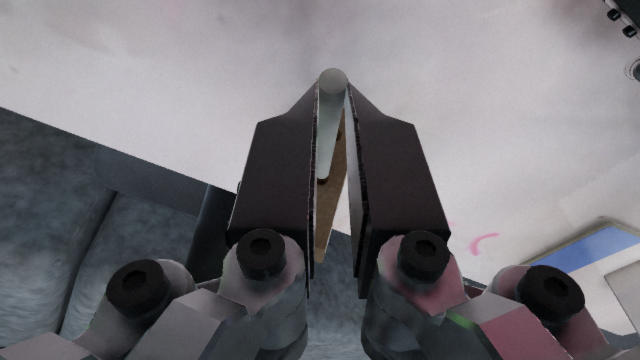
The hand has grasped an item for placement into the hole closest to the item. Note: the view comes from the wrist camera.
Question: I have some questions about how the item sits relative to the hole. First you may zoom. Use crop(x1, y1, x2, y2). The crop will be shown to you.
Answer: crop(270, 140, 370, 240)
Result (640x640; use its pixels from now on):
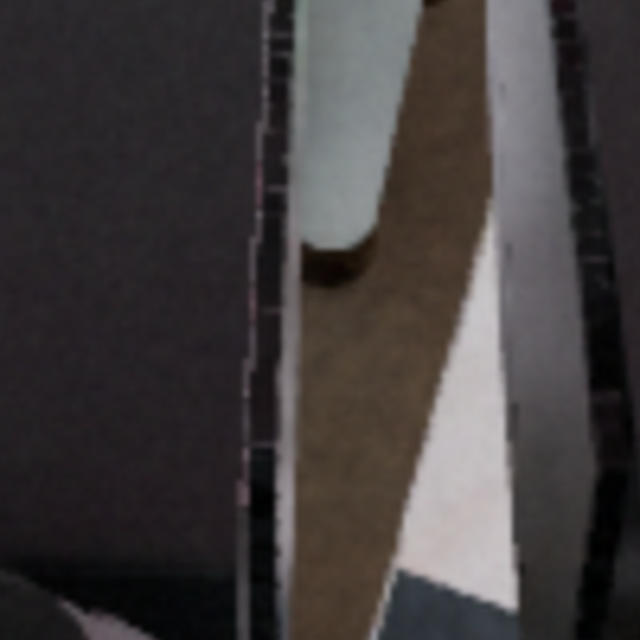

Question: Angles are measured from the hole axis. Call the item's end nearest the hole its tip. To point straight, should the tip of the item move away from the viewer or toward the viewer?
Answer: toward

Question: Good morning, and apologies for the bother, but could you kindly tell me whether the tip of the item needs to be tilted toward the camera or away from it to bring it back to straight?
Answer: Toward

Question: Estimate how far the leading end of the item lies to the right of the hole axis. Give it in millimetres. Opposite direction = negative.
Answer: 0.3

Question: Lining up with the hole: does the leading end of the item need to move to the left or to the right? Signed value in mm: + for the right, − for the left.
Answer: -0.3
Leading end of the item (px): [332, 208]
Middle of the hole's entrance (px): [325, 240]
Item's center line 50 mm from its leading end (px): [354, 31]
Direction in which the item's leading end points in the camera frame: [-0.02, 0.21, 0.98]
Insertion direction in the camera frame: [-0.04, 0.46, 0.89]
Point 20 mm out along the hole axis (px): [335, 127]
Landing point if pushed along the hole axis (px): [329, 241]
